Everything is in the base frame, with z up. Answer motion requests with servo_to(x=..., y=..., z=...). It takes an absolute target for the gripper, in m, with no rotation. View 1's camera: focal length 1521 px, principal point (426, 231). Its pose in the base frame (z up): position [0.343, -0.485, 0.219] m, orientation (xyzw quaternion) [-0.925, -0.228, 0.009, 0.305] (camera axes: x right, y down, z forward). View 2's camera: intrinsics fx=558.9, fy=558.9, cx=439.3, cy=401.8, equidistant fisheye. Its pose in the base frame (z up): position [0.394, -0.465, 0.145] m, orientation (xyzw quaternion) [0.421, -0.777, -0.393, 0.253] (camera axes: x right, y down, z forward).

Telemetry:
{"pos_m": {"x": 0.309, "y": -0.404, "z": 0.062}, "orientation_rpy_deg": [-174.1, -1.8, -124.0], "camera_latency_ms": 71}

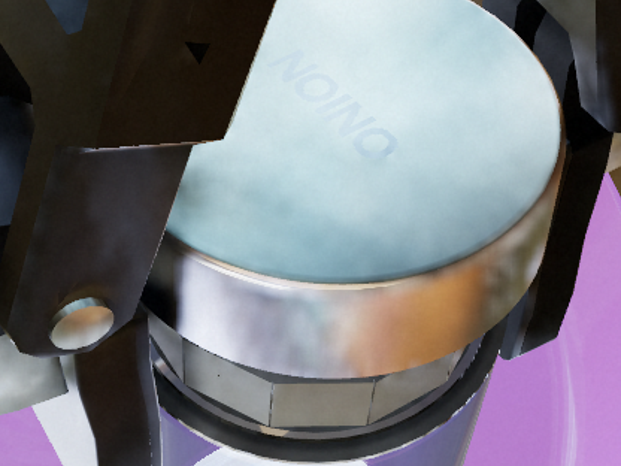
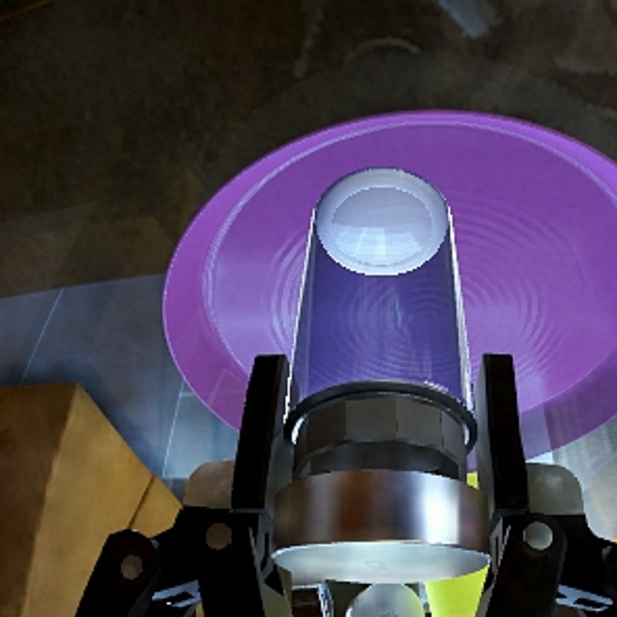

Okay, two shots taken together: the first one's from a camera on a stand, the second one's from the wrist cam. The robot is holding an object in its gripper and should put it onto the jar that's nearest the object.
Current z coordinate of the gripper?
0.062
